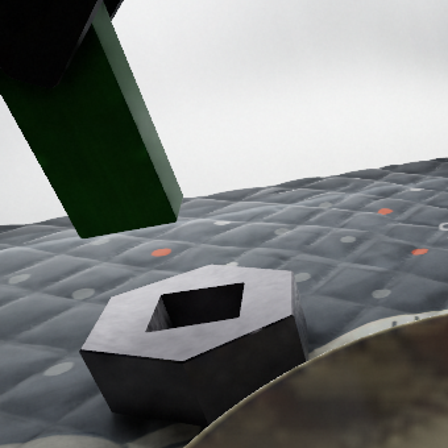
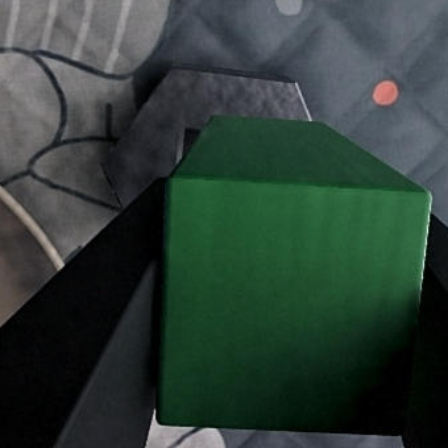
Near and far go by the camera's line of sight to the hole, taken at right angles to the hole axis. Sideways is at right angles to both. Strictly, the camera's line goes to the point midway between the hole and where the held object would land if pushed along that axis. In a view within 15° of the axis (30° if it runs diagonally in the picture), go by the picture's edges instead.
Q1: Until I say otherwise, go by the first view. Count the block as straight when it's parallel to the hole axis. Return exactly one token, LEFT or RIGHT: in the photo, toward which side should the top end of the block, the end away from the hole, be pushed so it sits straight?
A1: RIGHT
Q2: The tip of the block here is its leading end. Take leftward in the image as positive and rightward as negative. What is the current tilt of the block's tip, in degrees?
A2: -3°
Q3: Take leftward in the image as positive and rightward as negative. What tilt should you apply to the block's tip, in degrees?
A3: 3°
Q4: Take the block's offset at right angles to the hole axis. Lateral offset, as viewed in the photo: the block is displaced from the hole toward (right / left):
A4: Left
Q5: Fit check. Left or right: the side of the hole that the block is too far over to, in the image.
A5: Left
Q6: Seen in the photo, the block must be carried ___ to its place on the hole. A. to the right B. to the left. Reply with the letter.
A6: A
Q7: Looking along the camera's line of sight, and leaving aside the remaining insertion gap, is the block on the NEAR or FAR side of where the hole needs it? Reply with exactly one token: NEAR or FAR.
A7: FAR
